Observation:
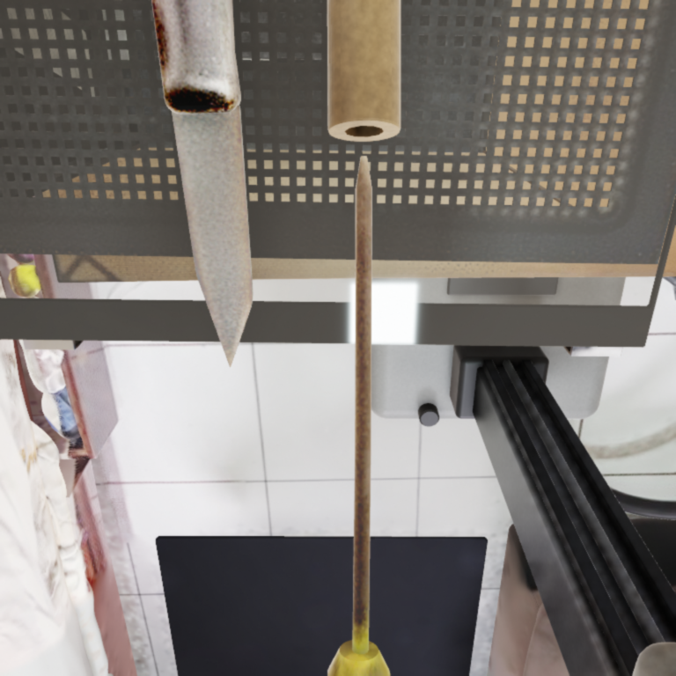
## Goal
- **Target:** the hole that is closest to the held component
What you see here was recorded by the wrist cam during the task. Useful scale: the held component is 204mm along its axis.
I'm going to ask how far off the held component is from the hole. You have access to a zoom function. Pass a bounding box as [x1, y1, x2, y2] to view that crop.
[250, 70, 460, 280]
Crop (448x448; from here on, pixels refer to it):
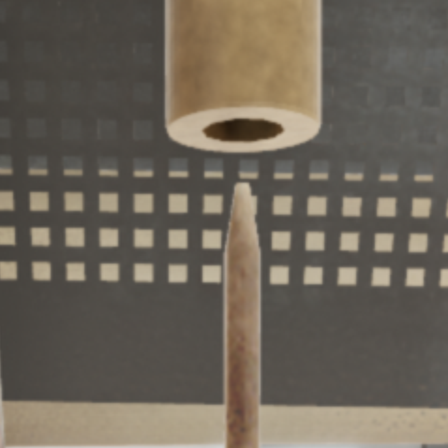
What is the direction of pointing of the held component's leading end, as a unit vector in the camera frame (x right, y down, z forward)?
[0.01, -1.00, -0.04]
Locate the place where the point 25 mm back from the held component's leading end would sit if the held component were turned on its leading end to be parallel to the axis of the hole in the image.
(243, 399)
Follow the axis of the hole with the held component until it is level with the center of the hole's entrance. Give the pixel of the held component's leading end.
(242, 109)
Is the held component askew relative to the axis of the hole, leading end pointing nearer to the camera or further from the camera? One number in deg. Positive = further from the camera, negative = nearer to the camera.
0
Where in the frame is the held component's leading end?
(242, 184)
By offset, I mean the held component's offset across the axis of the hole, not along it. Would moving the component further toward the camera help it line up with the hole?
No
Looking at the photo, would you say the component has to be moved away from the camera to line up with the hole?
Yes
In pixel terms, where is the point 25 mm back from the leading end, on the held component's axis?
(240, 399)
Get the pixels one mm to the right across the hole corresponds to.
8.1
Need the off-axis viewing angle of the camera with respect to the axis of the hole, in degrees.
74°
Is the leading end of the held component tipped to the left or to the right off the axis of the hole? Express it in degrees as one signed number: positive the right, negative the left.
+1
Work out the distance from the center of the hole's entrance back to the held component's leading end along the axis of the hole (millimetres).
9 mm
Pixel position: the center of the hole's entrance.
(243, 130)
